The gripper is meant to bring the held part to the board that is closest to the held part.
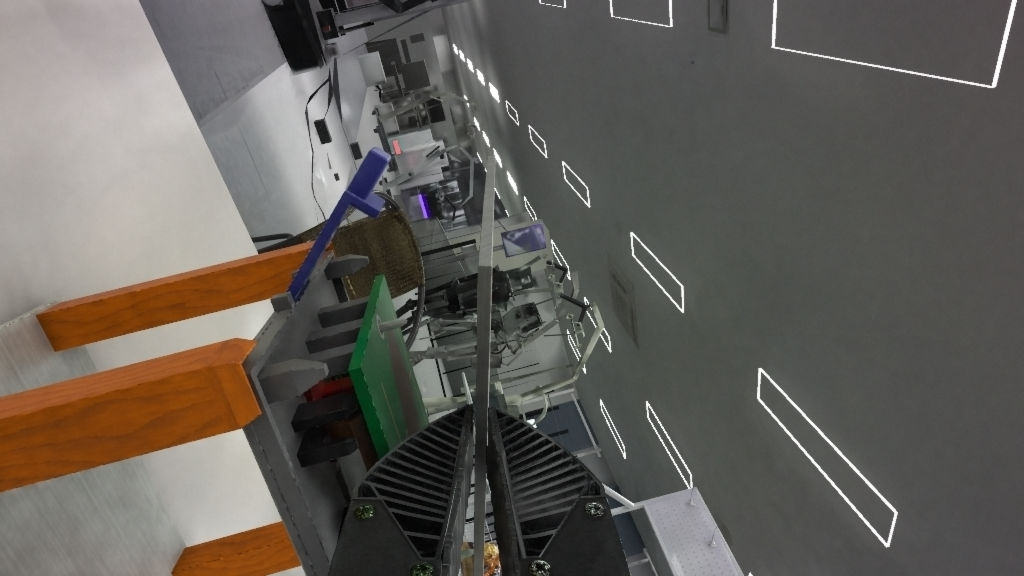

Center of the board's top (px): x=419, y=450
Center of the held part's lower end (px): x=480, y=356
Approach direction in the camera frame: [-0.97, 0.25, -0.07]
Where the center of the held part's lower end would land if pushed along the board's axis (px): x=402, y=377

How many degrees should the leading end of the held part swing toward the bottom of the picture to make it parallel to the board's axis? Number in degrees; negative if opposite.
16.1

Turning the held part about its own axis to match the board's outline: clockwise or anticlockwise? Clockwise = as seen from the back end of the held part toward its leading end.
Clockwise
